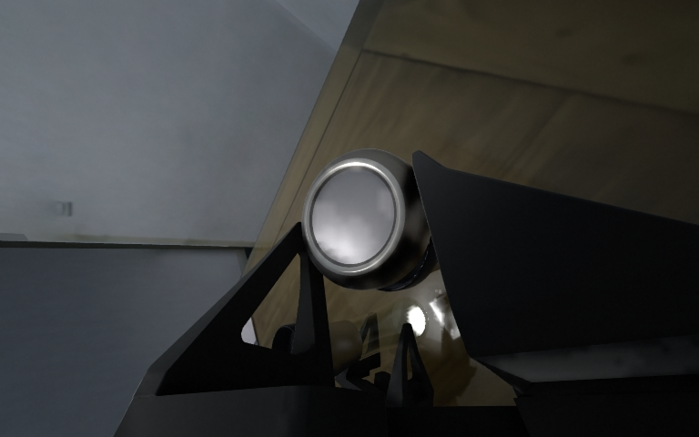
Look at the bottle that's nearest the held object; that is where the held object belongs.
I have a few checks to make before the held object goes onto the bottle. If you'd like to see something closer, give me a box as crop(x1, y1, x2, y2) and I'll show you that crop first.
crop(240, 70, 530, 360)
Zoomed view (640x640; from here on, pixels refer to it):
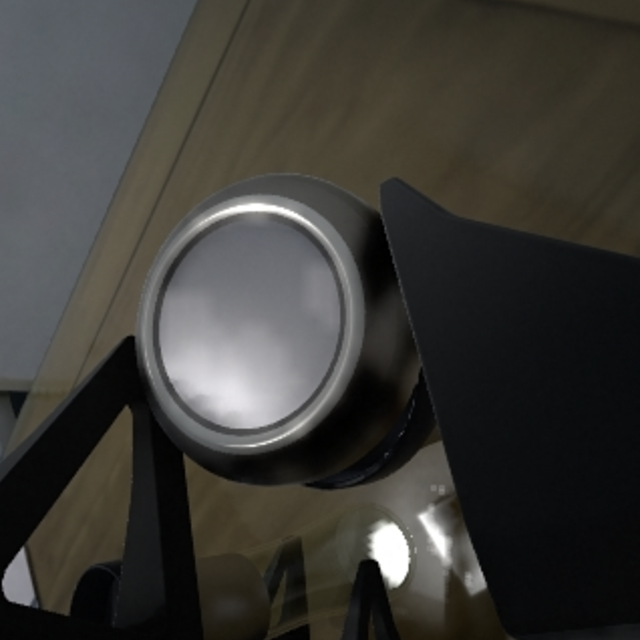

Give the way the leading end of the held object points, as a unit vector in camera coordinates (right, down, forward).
[0.52, 0.12, 0.84]

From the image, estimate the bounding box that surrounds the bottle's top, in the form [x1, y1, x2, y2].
[234, 256, 422, 490]

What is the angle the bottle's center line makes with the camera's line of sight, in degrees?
38

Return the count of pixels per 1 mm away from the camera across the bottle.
3.1

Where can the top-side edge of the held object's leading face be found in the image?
[288, 182]

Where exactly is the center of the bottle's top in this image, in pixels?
[312, 369]

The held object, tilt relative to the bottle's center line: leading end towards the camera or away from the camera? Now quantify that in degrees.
15 degrees away

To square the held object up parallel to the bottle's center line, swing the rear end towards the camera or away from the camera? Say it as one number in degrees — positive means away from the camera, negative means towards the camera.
+15

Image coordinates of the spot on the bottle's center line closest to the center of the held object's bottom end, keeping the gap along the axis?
[245, 363]

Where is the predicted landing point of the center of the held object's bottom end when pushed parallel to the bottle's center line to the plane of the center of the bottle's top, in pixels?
[335, 339]

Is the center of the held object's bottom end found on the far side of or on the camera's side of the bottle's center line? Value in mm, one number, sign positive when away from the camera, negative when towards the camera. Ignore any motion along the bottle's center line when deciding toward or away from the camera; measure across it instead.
-5.9

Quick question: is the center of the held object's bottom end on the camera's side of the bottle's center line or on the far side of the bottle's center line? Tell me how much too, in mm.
5.9 mm to the camera's side
